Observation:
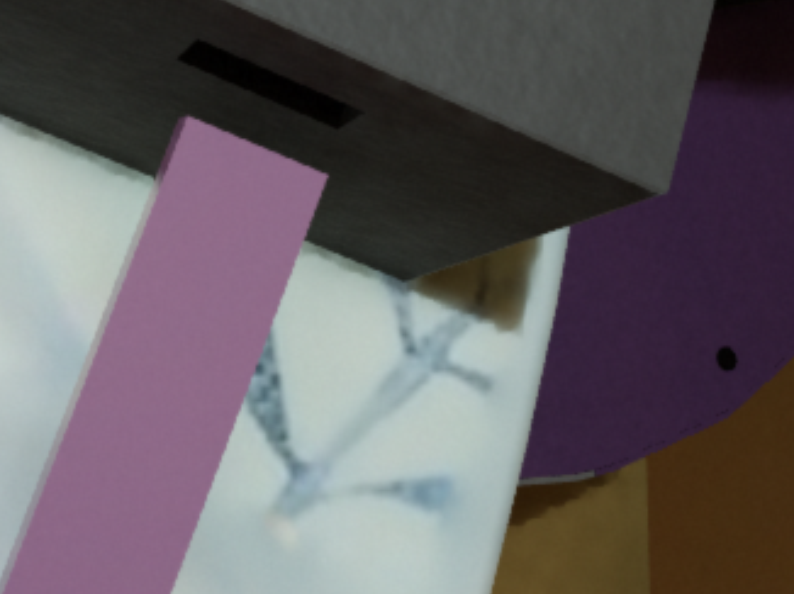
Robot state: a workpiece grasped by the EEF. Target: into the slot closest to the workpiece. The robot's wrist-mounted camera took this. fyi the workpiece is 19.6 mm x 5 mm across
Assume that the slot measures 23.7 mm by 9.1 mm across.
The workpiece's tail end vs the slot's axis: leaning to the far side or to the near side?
far side

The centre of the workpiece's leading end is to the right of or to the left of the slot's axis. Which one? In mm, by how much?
0.4 mm right

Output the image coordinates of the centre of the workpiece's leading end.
[253, 146]

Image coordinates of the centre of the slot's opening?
[269, 85]

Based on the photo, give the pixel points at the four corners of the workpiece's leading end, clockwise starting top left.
[178, 118], [187, 115], [328, 175], [316, 176]

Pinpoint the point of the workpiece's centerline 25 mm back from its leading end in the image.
[182, 332]

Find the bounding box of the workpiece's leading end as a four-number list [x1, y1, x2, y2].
[178, 115, 328, 176]

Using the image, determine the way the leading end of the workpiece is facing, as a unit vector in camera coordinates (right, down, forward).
[0.36, -0.93, 0.10]

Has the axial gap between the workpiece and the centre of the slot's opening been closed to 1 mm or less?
no

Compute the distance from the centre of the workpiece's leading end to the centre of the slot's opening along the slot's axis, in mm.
8.7

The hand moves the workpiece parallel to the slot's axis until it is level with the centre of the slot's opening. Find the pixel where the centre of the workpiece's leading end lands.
[273, 85]

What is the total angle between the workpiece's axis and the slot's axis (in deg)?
10.9

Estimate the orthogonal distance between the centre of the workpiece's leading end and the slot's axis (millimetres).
0.5
